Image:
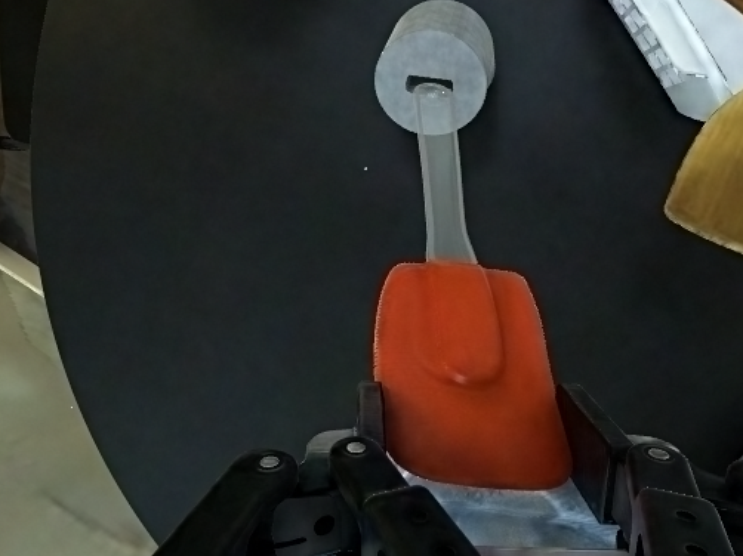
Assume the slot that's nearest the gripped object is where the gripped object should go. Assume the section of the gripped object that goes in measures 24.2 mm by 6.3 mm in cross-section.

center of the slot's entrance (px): (429, 86)
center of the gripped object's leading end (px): (431, 86)
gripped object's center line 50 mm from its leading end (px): (436, 125)
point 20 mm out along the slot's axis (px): (423, 103)
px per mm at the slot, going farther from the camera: 1.5
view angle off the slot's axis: 29°
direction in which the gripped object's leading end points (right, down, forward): [0.04, -0.69, 0.73]
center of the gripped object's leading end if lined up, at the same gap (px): (428, 89)
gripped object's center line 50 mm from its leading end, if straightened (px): (415, 131)
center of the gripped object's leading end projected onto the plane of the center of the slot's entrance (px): (431, 83)
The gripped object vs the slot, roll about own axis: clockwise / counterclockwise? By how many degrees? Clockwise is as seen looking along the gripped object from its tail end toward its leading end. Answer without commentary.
clockwise, 3°
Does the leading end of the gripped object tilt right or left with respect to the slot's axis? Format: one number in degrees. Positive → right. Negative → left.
-11
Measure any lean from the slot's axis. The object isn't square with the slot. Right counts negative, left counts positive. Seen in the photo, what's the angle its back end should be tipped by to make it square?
11°
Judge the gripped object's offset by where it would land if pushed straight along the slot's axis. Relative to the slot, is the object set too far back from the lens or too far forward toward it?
Too far forward toward the lens, 2.4 mm.
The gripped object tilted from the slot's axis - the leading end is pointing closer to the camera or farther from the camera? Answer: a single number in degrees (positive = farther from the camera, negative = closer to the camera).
+8
